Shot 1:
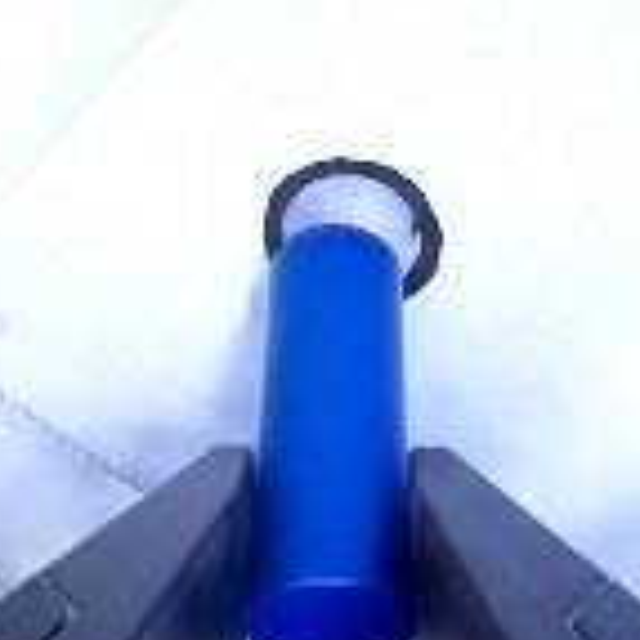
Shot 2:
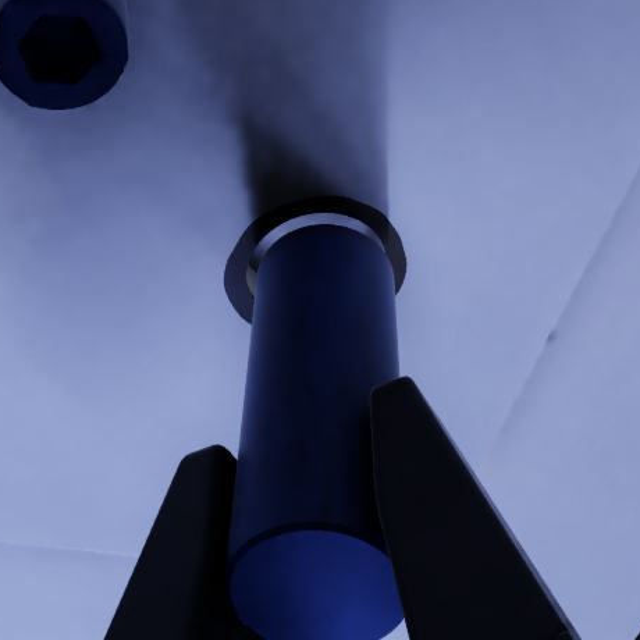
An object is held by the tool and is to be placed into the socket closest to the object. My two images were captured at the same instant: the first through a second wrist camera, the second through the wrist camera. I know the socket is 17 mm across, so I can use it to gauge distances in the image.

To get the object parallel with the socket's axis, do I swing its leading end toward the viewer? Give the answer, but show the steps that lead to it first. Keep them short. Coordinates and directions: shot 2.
Leading end at [325, 280]
30 mm back along its center line: [318, 446]
If it were straight, that would be at [372, 462]
The difference has a component of 23.9 px toward the viewer
At about 7.12 px/mm, that's 23.9 / 7.12 = 3.4 mm
Its rear end leans asin(3.4 / 30) = 7° that way, so its leading end points away from the viewer
Final answer: Yes
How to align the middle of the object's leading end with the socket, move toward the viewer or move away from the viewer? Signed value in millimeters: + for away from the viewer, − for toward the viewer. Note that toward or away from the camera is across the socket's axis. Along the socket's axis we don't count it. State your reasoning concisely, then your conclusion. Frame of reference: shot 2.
Shot 2: leading end at [325, 280], socket at [316, 271]
Shot 1: leading end at [335, 274], socket at [350, 238]
Let g be the gap along the axis, d the offset away from shot 2's camera, and s the offset to the right in shot 2
s ≈ 0.7 mm
In shot 2 it looks 1.3 mm out along the axis: 0.61 g + 0.79 d = 1.3
In shot 1 it looks 4.5 mm out along the axis: 0.53 g - 0.85 d - 0.06 s = 4.5
Solving: g = 5.0 mm, d = -2.2 mm
Final answer: 2.2
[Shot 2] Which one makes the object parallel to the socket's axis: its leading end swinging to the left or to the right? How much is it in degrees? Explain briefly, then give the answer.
Leading end at [325, 280]
30 mm back along its center line: [318, 446]
If it were straight, that would be at [372, 462]
The difference has a component of 47.4 px to the left
At about 10.22 px/mm, that's 47.4 / 10.22 = 4.6 mm
Its rear end leans asin(4.6 / 30) = 9° that way, so its leading end points to the right
Final answer: 9 degrees left
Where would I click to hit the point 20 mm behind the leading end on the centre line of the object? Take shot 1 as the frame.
[334, 397]
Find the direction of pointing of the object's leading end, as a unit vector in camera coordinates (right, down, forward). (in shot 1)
[0.01, -0.75, 0.67]
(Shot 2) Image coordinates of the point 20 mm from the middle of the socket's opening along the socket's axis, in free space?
[344, 380]
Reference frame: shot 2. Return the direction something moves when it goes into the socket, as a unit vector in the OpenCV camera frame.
[-0.05, -0.62, 0.79]
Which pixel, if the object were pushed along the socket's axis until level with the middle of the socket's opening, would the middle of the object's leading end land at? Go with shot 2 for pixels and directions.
[318, 256]
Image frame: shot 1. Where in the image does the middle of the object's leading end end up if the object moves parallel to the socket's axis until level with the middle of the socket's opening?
[340, 252]
